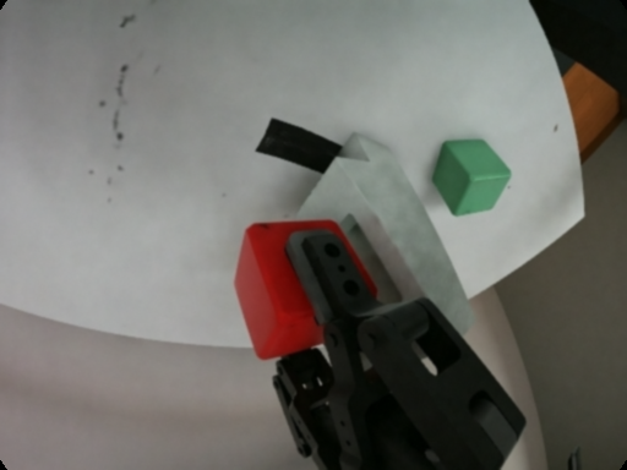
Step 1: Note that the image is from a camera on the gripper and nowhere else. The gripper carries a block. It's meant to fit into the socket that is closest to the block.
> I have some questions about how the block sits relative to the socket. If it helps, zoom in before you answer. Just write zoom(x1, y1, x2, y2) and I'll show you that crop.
zoom(210, 150, 450, 390)
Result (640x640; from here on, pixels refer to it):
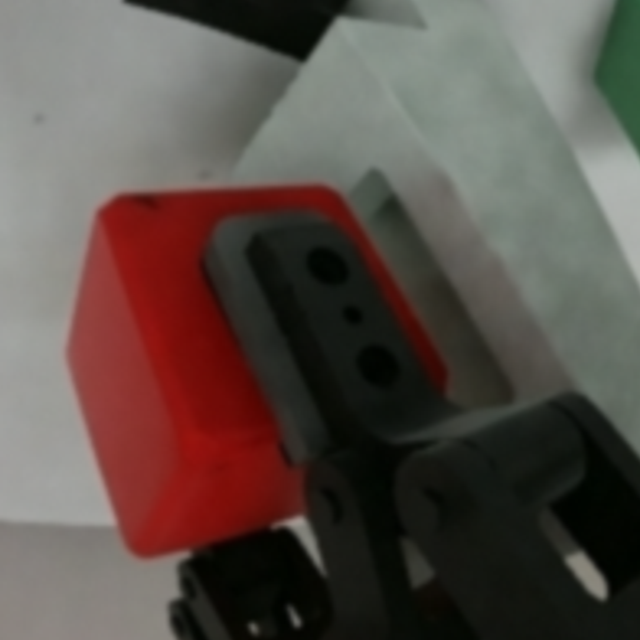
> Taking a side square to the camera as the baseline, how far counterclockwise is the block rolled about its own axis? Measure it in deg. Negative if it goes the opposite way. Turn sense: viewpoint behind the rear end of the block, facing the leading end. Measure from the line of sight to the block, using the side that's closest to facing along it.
28
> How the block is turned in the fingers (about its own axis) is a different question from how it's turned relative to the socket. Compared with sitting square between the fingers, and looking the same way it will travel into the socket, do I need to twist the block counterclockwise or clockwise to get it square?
clockwise
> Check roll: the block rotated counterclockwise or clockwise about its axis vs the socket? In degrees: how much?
8 degrees counterclockwise
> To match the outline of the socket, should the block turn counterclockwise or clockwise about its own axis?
clockwise
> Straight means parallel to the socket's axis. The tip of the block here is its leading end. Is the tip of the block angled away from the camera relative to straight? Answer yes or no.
no
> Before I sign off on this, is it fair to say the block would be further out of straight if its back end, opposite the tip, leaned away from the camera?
Yes
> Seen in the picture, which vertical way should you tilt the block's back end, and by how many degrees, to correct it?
Down, 5°
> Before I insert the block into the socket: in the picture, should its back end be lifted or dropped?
Dropped
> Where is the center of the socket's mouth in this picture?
[365, 344]
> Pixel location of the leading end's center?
[342, 350]
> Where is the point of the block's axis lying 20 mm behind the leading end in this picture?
[253, 367]
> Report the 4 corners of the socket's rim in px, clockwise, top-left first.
[375, 161], [520, 399], [354, 497], [254, 301]
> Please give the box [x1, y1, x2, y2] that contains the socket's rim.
[254, 161, 520, 497]
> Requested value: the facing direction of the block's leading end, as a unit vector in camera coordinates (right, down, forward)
[0.86, -0.07, 0.51]
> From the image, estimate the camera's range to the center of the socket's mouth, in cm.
14.6 cm
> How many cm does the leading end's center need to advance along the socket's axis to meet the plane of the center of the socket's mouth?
0.70 cm
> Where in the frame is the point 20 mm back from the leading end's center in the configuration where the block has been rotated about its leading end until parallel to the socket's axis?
[262, 374]
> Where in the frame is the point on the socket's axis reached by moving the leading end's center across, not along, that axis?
[341, 351]
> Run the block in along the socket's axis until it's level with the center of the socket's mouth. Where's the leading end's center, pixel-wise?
[367, 343]
